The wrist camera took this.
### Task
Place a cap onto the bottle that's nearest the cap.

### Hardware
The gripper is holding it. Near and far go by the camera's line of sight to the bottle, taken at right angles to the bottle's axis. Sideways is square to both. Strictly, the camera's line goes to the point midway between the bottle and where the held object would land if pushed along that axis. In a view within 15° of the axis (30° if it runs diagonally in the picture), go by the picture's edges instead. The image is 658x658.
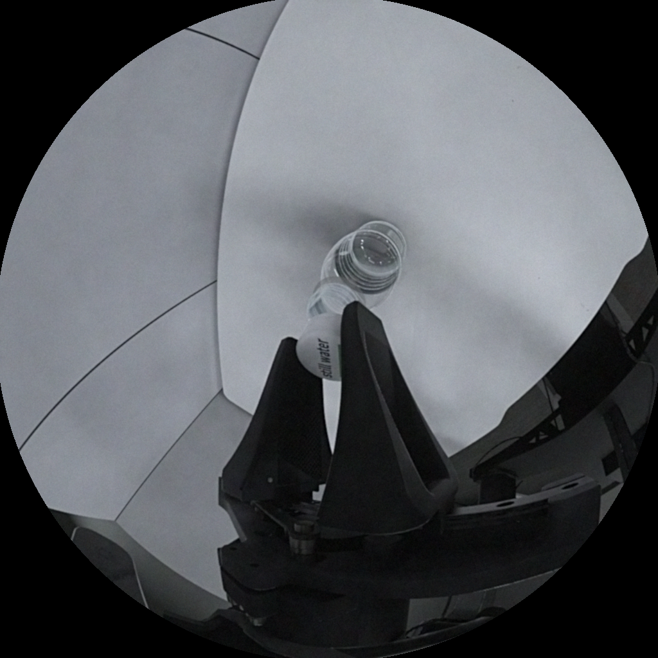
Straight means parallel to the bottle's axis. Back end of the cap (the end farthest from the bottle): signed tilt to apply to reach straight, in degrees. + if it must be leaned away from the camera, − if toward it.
-4°

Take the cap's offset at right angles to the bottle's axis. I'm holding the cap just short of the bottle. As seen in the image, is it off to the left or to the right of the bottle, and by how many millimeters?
To the right, 10 mm

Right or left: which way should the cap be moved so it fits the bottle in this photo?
left

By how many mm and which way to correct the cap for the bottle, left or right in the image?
10 mm left

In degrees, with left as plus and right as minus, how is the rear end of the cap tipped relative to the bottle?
-7°

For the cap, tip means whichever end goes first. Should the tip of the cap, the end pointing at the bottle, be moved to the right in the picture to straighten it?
Yes

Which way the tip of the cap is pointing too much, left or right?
It points too much to the left.
